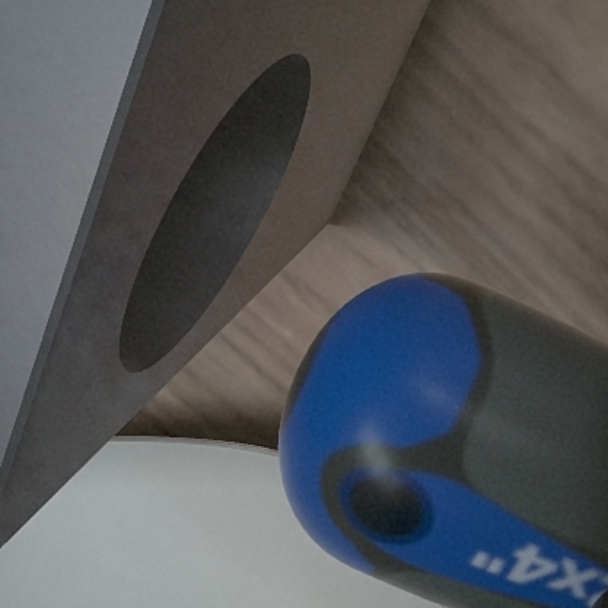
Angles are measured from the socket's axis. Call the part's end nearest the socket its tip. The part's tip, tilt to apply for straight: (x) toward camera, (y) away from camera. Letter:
y
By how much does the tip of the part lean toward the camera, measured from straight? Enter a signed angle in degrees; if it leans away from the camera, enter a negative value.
5°
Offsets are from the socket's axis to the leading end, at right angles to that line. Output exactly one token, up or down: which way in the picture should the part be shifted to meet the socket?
up
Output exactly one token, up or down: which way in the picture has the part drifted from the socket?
down
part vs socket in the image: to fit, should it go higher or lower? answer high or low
high
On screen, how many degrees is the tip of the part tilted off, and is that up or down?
4°, down
